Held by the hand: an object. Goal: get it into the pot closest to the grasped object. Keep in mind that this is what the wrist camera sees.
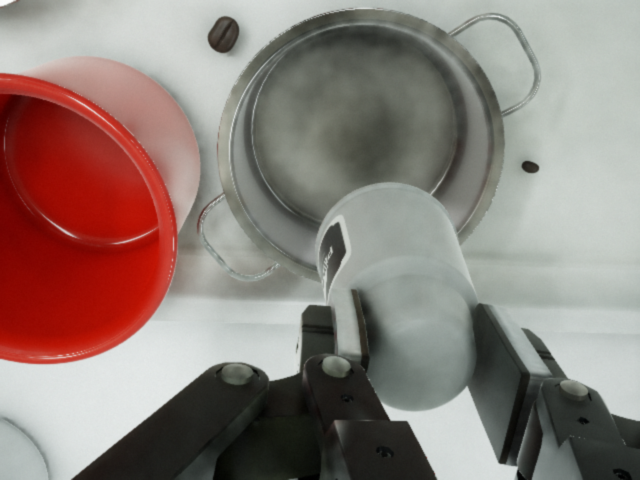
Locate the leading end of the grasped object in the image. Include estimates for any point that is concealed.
(386, 249)
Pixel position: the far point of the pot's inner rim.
(389, 274)
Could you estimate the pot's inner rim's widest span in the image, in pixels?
264
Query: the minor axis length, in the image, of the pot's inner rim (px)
253
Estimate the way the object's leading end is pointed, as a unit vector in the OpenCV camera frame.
[-0.02, -0.38, 0.92]
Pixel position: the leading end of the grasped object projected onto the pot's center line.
(364, 176)
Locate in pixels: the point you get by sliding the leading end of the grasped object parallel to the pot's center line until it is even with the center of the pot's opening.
(380, 227)
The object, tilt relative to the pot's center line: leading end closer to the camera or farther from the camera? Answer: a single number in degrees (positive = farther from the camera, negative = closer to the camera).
0
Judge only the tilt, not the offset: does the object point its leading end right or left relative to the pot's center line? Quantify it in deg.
0°
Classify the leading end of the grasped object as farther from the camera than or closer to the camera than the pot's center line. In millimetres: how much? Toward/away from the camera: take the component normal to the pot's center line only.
26.4 mm farther
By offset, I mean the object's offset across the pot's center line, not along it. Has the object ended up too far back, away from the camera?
Yes
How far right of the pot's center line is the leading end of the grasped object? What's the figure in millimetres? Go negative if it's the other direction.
0.9
